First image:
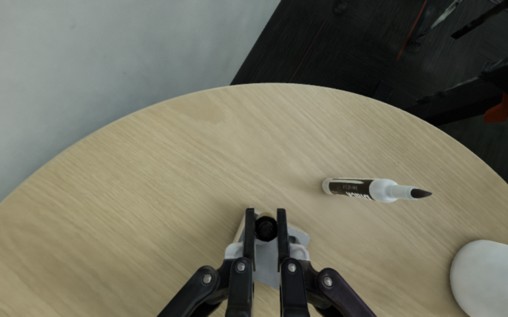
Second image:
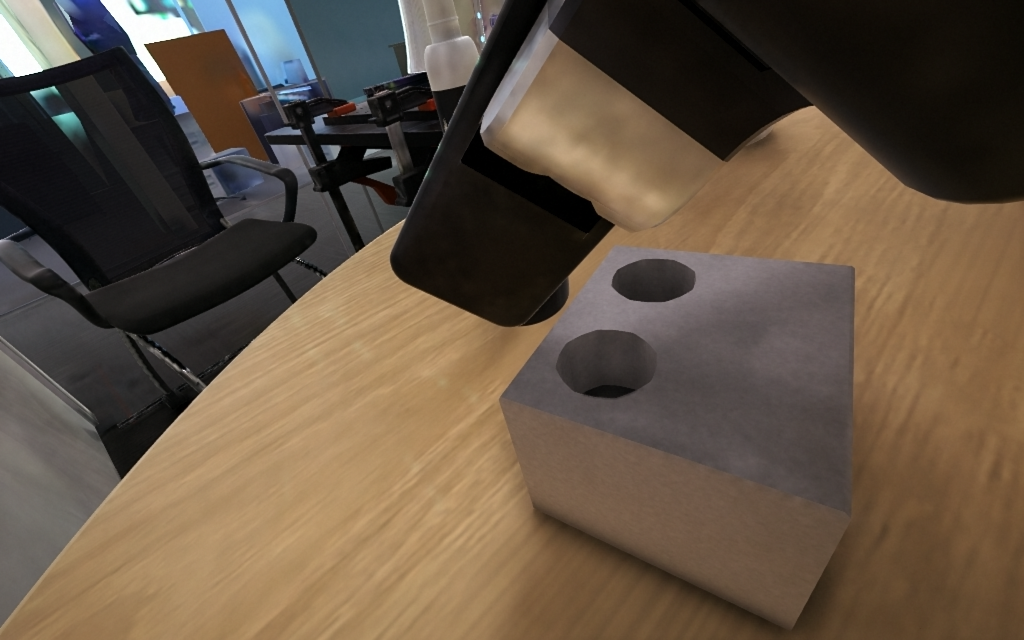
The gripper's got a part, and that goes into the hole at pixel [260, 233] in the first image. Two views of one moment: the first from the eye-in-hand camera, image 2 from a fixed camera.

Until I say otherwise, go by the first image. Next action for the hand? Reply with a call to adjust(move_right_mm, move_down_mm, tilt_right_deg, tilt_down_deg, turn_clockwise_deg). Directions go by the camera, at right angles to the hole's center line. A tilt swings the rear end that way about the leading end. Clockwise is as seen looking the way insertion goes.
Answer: adjust(-2.8, 13.4, 7, -1, 0)
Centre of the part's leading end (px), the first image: [265, 221]
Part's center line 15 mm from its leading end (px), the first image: [265, 226]
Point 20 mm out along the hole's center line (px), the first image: [263, 240]
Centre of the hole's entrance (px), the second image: [605, 360]
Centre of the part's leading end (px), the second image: [525, 296]
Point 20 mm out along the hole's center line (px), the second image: [597, 272]
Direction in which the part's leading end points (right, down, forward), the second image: [0.21, 0.70, 0.68]
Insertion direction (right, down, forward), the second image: [0.20, 0.79, 0.58]
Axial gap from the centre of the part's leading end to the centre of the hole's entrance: 15 mm
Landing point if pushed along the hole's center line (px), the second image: [538, 354]
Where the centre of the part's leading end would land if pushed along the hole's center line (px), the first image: [263, 218]
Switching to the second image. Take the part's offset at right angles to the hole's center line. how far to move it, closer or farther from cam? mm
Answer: closer, 5 mm
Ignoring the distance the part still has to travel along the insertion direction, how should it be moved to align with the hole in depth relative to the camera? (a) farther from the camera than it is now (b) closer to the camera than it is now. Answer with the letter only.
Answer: b
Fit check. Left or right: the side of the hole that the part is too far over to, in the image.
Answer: Left
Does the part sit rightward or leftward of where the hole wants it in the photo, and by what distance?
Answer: Leftward, 13 mm
